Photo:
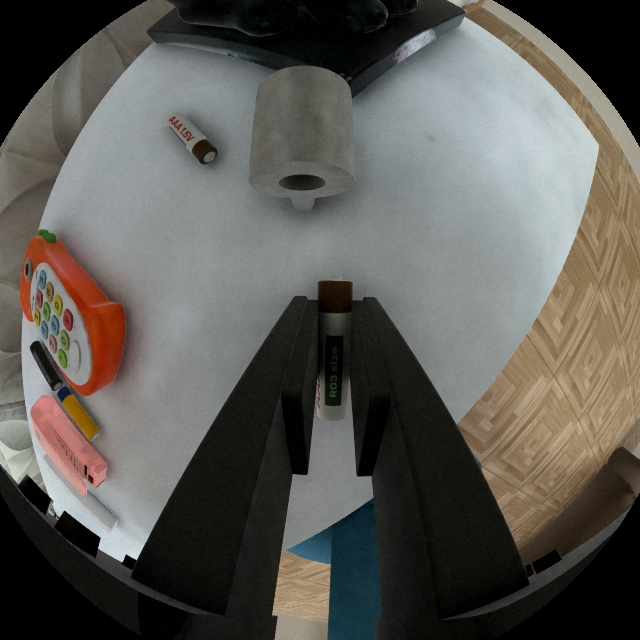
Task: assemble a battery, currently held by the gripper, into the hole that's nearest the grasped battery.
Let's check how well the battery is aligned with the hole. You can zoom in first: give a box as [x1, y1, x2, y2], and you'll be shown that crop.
[180, 100, 520, 440]
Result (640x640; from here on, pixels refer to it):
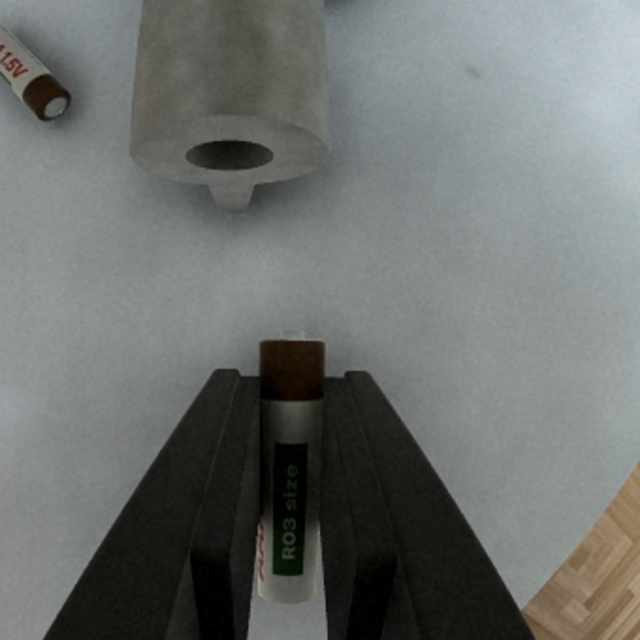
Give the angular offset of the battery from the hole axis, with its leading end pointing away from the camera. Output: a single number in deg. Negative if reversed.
-1
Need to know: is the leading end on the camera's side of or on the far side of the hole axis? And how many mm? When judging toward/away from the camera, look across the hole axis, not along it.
far side, 2.3 mm
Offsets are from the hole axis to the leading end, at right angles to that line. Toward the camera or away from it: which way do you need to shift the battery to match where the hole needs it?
Toward
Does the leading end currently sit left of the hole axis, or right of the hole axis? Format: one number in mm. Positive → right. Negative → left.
+9.3
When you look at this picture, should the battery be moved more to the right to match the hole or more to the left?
left
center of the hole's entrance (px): x=229, y=156
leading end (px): x=292, y=330
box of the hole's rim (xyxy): [185, 140, 274, 170]
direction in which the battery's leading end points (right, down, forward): [0.01, -0.98, -0.19]
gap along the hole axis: 26.8 mm
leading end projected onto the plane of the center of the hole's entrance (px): x=291, y=161
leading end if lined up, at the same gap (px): x=229, y=330
